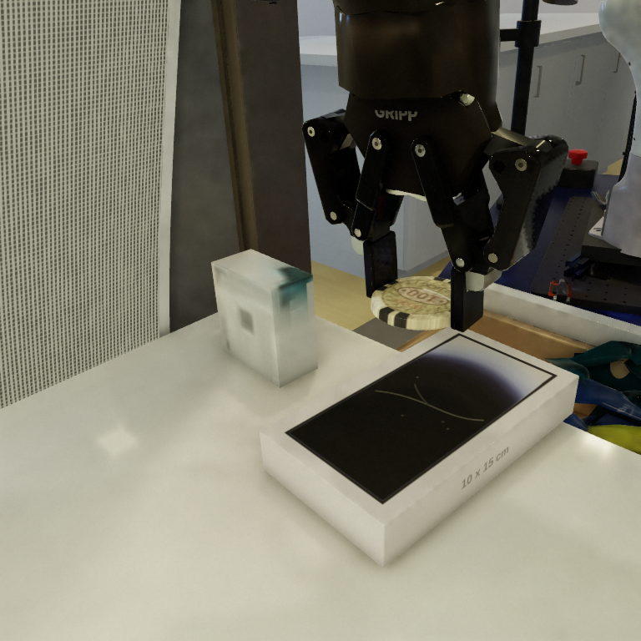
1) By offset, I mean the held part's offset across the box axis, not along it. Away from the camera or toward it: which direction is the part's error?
Away from the camera.

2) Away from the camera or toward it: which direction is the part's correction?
Toward the camera.

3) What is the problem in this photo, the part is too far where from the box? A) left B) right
A

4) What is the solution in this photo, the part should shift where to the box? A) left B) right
B
